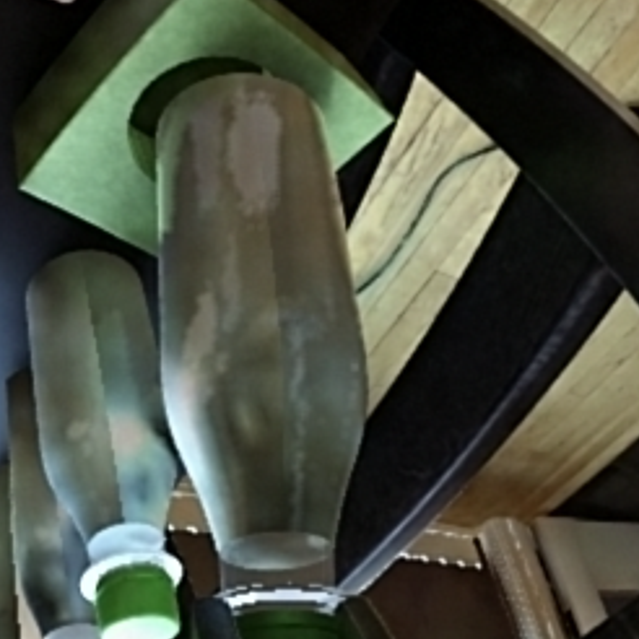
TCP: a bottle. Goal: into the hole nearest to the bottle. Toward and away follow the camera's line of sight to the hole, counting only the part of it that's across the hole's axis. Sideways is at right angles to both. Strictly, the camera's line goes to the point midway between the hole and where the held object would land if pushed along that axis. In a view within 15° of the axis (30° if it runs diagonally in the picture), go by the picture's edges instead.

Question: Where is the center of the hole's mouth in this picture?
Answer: (211,129)
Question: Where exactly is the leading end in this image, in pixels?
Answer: (241,136)
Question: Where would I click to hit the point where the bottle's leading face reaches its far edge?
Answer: (269,188)
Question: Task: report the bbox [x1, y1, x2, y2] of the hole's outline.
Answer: [127, 56, 293, 196]
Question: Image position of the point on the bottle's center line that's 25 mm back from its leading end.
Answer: (248,194)
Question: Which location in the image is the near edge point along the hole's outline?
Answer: (176,64)
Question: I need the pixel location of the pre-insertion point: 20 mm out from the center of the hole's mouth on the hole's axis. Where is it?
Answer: (226,161)
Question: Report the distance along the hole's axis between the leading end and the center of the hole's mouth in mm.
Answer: 7.4 mm
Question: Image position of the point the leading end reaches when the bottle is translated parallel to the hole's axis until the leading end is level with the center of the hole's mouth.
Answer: (236,124)
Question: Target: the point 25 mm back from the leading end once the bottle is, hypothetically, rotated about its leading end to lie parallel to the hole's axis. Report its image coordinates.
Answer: (263,178)
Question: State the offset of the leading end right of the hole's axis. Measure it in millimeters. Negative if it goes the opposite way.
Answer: 7.1
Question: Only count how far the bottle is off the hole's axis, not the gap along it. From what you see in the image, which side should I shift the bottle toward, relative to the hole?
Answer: The left
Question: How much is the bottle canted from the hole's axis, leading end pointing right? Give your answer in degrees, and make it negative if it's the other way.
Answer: 13
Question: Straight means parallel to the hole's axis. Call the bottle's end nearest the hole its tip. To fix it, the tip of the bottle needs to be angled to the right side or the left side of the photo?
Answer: It needs to be angled to the left side.
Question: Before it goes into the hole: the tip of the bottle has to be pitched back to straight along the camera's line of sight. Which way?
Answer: Away from the lens
